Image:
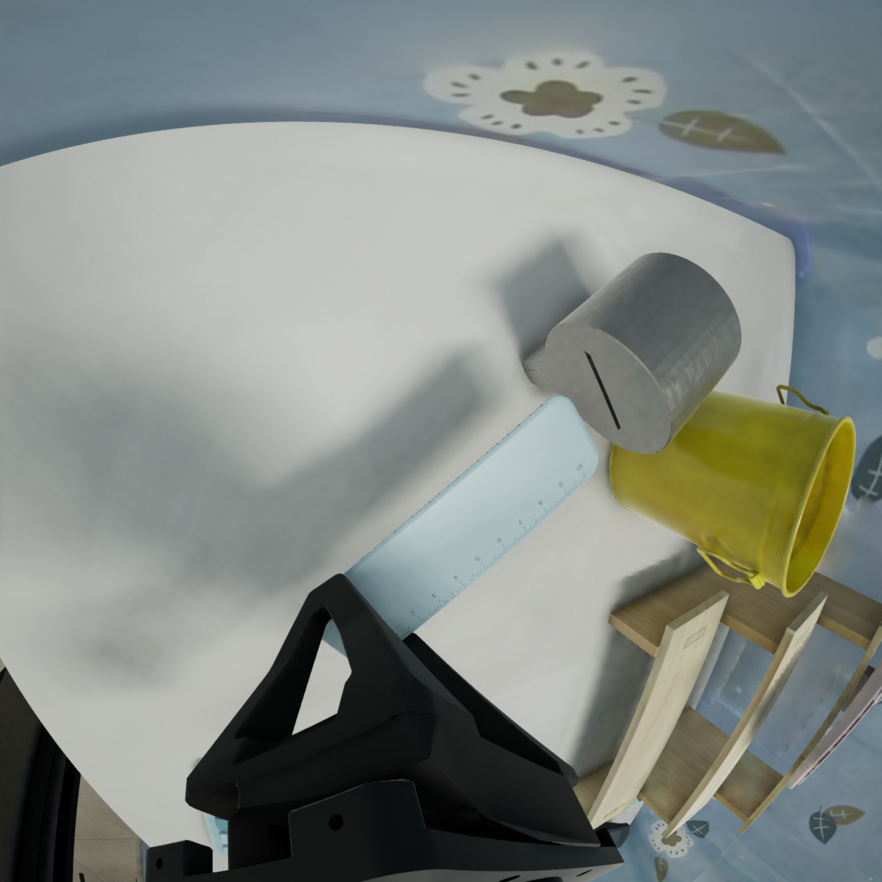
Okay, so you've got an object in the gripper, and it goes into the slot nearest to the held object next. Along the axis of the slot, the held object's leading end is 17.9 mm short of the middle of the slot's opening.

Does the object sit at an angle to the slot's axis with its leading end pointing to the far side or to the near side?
near side

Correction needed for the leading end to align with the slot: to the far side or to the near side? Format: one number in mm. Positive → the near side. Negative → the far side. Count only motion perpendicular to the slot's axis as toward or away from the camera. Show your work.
Leading end at [586, 427], slot at [604, 392]
Gap along the axis ≈ 17.9 mm
Pushed straight in, it lands at [616, 397]
Its miss has a component of 5.1 px to the near side
Scale that way ≈ 1.3 px/mm
Offset = 5.1 / 1.3 = 3.9 mm
So: -3.9

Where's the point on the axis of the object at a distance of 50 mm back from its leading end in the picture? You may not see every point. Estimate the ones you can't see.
[483, 520]

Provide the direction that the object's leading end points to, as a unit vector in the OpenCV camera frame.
[0.76, -0.64, 0.11]

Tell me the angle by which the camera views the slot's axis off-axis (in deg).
60 degrees

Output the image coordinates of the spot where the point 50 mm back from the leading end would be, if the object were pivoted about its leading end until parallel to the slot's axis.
[486, 522]

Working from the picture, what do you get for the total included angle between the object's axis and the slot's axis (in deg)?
4 degrees
